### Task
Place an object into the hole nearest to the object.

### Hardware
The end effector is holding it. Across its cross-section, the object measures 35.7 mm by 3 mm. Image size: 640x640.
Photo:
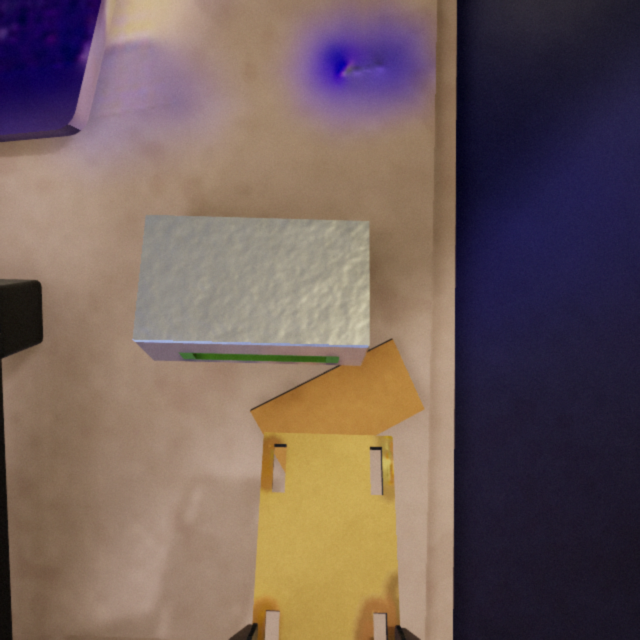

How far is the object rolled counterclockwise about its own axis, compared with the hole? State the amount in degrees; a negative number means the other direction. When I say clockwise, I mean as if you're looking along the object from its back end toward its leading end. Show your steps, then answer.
Across its leading end, its midline runs from [264, 433] to [391, 437]
Matched to the hole, that would run from [264, 434] to [391, 437]
So it's rolled about 1° clockwise
=> -1
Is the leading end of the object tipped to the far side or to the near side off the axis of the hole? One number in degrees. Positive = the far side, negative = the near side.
12
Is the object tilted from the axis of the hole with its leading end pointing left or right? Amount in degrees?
0 degrees
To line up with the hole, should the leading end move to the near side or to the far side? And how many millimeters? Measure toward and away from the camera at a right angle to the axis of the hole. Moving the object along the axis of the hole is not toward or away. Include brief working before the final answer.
Leading end at [328, 435], hole at [260, 357]
Gap along the axis ≈ 24.2 mm
Pushed straight in, it lands at [329, 351]
Its miss has a component of 8.8 px to the near side
Scale that way ≈ 0.77 px/mm
Offset = 8.8 / 0.77 = 11.4 mm
=> far side, 11.4 mm
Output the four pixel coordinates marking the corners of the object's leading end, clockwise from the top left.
[263, 432], [392, 435], [391, 439], [264, 435]
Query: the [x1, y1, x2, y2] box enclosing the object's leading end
[263, 432, 392, 439]
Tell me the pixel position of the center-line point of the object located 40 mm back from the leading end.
[326, 590]
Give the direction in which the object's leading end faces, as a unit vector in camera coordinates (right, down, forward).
[0.02, -0.88, 0.48]
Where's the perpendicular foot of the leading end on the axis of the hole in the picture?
[256, 438]
